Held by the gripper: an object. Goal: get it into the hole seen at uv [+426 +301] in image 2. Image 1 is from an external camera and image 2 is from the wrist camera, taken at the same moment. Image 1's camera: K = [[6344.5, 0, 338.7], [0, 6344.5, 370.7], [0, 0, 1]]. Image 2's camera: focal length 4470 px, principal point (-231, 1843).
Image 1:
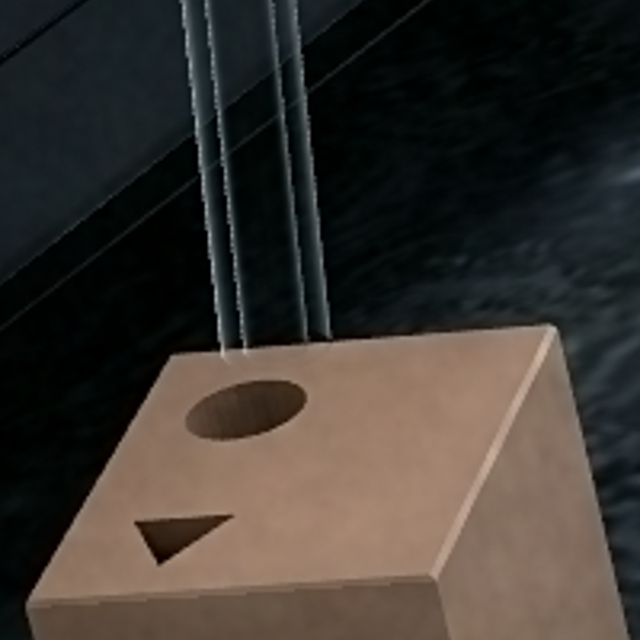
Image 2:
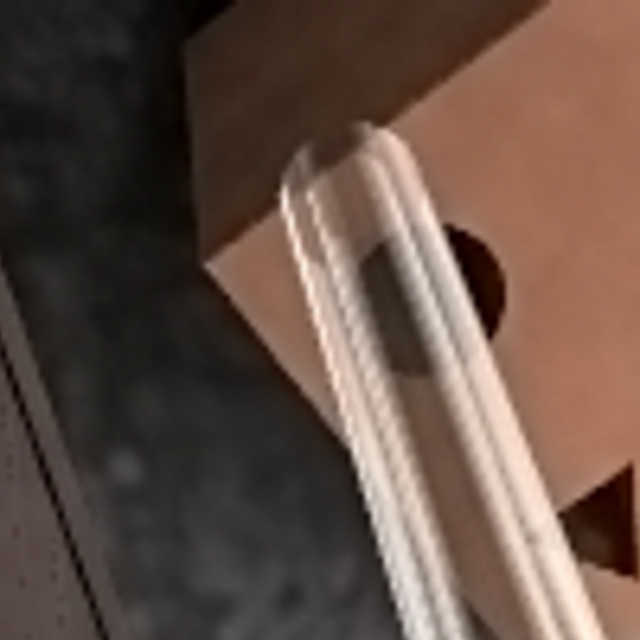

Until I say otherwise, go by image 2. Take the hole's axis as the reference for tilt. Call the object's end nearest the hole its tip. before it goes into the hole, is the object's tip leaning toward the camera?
no

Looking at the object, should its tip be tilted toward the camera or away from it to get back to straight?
toward

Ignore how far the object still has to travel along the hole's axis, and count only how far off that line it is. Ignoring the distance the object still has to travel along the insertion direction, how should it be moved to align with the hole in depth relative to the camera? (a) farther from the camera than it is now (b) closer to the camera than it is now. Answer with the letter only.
a

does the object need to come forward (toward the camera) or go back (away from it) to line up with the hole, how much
back, 9.1 mm

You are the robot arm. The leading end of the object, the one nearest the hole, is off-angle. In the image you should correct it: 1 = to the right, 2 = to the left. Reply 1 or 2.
1

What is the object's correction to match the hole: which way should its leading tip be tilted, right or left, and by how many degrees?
Right, 3.3 degrees

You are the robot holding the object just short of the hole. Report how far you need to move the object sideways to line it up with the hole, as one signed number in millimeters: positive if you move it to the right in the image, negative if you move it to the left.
+4.1 mm
